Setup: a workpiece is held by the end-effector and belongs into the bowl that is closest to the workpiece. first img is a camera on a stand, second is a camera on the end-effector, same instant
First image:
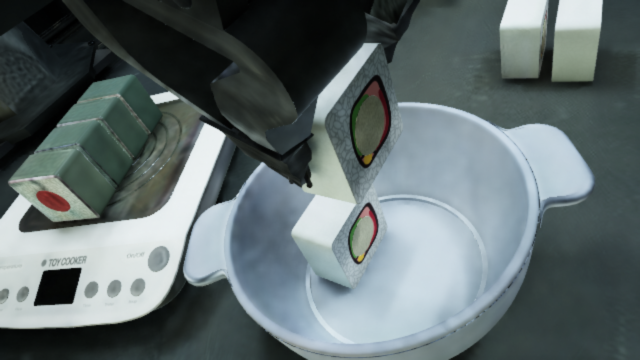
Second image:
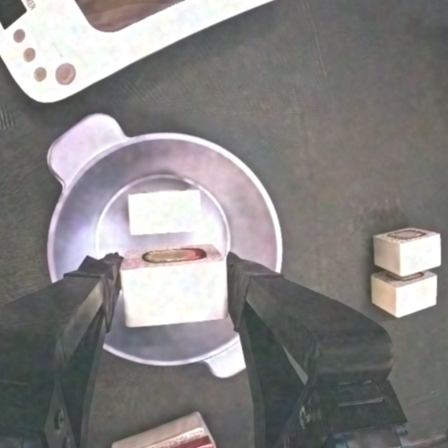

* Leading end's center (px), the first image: [356, 161]
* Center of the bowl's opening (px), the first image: [365, 199]
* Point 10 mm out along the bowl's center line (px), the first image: [358, 181]
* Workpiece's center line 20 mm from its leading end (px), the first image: [340, 117]
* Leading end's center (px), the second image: [171, 270]
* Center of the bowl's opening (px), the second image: [167, 256]
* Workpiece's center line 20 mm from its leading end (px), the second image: [174, 282]
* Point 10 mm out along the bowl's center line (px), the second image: [168, 260]
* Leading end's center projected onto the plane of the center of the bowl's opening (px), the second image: [168, 260]
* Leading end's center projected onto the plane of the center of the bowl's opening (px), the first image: [370, 200]
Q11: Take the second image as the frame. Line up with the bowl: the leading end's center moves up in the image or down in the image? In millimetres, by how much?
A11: 2.2 mm up
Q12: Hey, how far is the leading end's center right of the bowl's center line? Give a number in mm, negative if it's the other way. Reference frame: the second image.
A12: 0.3
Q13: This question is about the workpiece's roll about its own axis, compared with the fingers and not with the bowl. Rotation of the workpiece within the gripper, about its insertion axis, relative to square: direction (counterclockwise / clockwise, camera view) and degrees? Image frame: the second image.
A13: counterclockwise, 6°
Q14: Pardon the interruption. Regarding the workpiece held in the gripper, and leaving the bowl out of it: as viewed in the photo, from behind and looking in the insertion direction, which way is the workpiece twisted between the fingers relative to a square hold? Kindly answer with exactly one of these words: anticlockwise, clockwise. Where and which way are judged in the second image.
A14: anticlockwise
